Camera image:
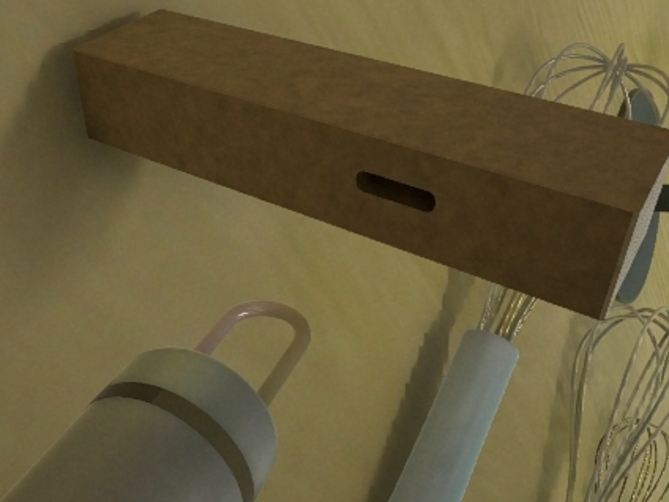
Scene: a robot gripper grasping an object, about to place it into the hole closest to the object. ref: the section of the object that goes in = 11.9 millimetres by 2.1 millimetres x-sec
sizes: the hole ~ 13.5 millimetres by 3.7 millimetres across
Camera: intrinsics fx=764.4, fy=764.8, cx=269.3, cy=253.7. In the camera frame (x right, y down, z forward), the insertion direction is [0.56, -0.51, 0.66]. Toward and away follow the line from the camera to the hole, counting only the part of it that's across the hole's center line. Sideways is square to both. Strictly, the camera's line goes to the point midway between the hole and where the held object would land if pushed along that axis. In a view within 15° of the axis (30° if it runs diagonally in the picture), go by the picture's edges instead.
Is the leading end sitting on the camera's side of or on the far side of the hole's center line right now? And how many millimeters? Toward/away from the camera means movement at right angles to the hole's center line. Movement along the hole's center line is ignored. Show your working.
Leading end at (283, 306), hole at (394, 191)
Gap along the axis ≈ 29.9 mm
Pushed straight in, it lands at (389, 198)
Its miss has a component of 8.8 px away from the camera
Scale that way ≈ 5.13 px/mm
Offset = 8.8 / 5.13 = 1.7 mm
So: 1.7 mm to the far side
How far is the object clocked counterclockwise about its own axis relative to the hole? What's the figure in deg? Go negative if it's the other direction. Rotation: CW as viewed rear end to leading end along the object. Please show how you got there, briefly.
Across its leading end, its midline runs from (255, 297) to (311, 314)
Matched to the hole, that would run from (255, 297) to (311, 314)
So it's rolled about 0°
So: 0
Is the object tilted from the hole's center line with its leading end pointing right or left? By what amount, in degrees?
5 degrees left
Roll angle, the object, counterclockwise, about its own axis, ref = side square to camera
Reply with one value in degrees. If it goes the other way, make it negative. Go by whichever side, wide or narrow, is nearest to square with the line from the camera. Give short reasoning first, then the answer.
Across its leading end, its midline runs from (255, 297) to (311, 314)
Square to the camera, that would run from (258, 287) to (307, 324)
So it's rolled about 27° counterclockwise
So: 27
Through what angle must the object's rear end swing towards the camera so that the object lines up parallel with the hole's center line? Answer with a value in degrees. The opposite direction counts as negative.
-7
